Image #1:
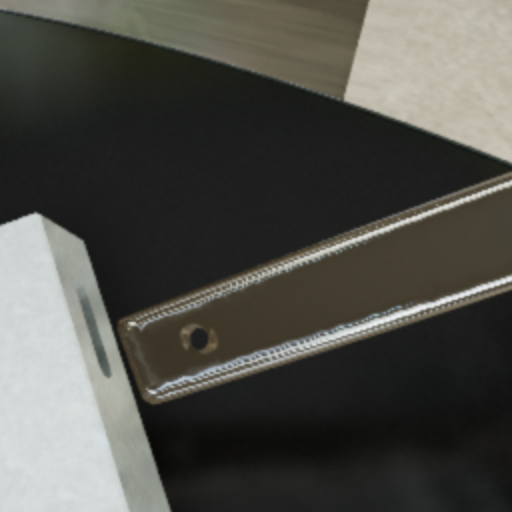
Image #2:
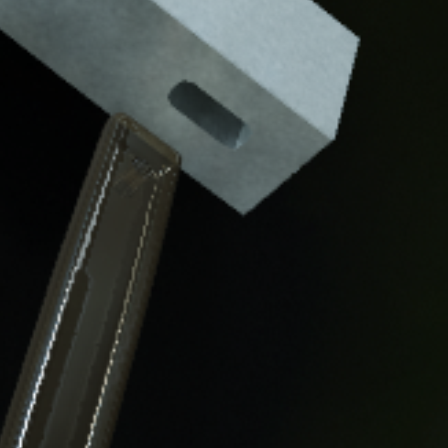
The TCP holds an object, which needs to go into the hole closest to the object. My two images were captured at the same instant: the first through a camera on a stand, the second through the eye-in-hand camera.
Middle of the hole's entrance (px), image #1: [93, 328]
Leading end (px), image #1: [130, 363]
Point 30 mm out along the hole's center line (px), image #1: [265, 276]
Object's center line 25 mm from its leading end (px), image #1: [262, 315]
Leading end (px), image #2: [144, 138]
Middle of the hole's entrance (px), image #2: [209, 115]
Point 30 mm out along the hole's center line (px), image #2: [168, 219]
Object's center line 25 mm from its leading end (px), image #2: [122, 216]
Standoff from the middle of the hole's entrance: 2 mm
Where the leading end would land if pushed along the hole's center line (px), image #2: [147, 132]
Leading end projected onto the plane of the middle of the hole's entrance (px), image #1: [121, 365]
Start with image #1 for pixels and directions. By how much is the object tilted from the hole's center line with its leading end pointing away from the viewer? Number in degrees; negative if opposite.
7.2
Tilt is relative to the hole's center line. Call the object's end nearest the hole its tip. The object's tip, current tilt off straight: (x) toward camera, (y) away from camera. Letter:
y
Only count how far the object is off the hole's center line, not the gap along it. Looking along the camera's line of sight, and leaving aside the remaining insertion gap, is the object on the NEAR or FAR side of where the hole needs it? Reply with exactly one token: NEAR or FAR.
FAR
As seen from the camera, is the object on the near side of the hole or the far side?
far
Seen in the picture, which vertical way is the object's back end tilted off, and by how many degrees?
Up, 3.6°
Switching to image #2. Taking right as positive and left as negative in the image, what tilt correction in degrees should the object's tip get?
4.9°
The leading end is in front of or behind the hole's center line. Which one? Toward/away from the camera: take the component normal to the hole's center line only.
Behind
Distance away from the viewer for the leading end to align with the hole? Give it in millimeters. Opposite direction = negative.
-10
